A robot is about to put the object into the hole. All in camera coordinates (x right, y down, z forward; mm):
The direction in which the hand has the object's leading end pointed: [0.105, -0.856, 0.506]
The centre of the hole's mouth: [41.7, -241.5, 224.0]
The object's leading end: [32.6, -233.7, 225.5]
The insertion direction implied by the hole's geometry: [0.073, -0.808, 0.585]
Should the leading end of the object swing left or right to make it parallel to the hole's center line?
left

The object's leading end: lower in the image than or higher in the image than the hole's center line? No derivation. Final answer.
lower

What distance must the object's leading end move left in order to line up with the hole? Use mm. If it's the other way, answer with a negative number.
-8.7

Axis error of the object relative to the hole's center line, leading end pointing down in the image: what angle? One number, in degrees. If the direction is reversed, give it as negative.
-5
